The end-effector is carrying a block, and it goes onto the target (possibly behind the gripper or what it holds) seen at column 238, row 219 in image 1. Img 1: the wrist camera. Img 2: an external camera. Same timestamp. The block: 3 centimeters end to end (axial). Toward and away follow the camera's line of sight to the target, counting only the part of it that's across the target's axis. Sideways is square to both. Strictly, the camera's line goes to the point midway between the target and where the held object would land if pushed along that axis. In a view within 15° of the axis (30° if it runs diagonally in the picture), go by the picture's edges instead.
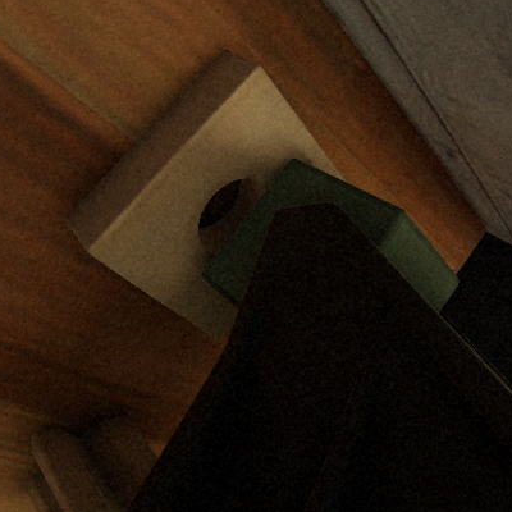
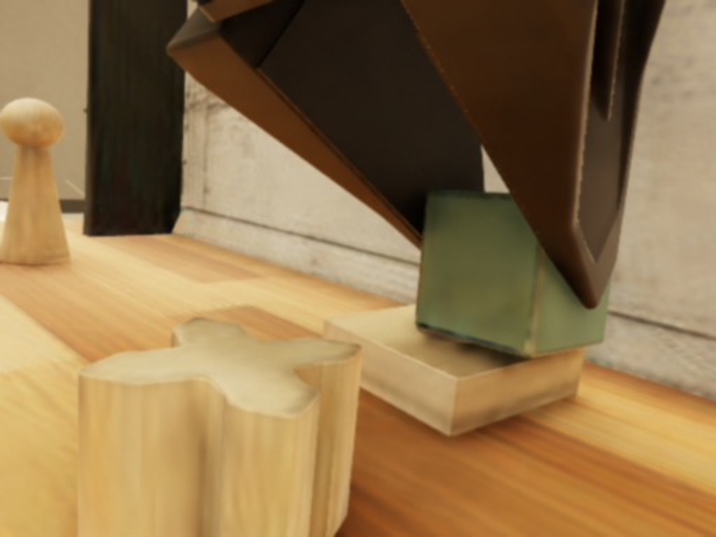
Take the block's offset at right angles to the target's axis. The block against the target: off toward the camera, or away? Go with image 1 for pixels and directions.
away

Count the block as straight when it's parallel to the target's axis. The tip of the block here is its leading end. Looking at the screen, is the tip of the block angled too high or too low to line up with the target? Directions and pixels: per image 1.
Too low

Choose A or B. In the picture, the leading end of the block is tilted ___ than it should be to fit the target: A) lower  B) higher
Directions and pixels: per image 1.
A

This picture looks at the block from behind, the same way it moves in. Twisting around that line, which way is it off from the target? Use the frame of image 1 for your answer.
Counterclockwise.

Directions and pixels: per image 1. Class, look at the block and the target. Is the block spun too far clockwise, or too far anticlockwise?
anticlockwise

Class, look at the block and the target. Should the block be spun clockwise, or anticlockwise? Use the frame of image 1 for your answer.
clockwise

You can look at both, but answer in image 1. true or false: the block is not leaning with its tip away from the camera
false
